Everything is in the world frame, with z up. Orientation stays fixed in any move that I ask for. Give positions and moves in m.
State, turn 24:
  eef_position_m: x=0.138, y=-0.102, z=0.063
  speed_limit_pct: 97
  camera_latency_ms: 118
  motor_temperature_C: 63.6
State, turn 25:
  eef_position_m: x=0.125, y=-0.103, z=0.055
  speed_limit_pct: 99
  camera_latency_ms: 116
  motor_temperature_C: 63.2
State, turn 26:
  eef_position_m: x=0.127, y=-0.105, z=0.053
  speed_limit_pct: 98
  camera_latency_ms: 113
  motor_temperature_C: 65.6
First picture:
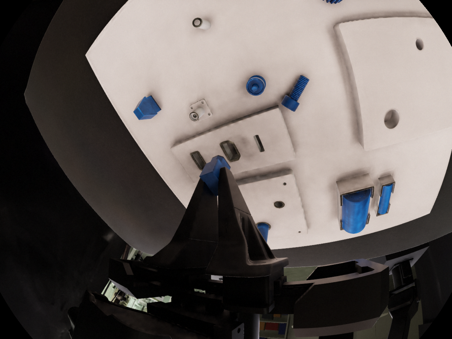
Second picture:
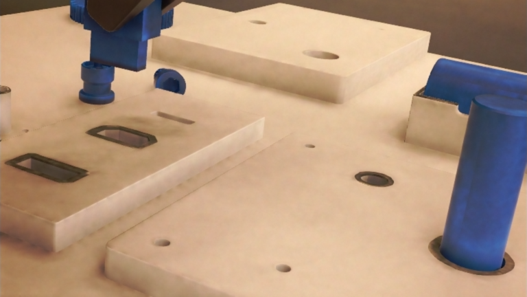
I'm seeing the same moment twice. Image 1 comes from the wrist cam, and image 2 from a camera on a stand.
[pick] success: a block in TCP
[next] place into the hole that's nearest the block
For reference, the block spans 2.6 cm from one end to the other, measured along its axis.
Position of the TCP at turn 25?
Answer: x=0.125, y=-0.103, z=0.055

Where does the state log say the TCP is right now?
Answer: x=0.127, y=-0.105, z=0.053

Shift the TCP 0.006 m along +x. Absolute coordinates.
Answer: x=0.133, y=-0.105, z=0.053

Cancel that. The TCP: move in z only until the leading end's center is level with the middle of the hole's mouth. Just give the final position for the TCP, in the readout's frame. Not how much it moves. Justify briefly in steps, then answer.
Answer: Now at x=0.127, y=-0.105, z=0.053
Move by x=0.000, y=0.000, z=-0.024
x: 0.127 + 0.000 = 0.127
y: -0.105 + 0.000 = -0.105
z: 0.053 - 0.024 = 0.029
Answer: x=0.127, y=-0.105, z=0.029

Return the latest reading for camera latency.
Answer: 113 ms
